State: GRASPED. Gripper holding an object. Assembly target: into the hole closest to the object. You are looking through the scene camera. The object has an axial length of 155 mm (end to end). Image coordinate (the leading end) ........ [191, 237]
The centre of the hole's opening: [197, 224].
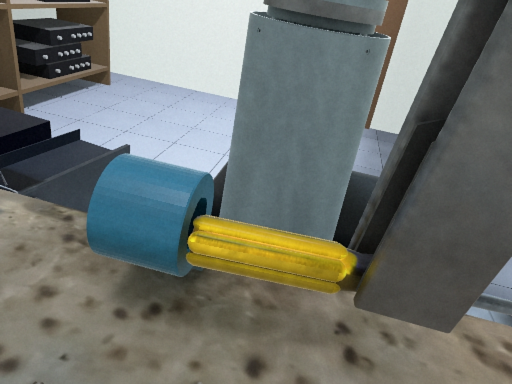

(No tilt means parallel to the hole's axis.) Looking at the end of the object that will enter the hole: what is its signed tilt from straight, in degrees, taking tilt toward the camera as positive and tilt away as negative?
6°

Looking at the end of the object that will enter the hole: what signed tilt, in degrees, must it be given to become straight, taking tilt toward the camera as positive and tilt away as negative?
-6°

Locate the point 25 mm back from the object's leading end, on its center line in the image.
[267, 253]

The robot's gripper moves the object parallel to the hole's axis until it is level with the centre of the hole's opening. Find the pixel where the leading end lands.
[187, 236]

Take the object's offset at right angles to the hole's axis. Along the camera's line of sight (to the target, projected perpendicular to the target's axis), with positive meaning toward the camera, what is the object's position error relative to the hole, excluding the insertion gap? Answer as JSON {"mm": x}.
{"mm": 9.3}

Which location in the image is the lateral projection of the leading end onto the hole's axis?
[201, 225]

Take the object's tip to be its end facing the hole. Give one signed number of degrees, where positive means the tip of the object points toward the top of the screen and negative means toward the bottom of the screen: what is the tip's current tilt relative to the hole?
-2

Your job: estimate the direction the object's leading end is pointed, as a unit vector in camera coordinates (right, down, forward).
[-0.98, -0.21, 0.00]
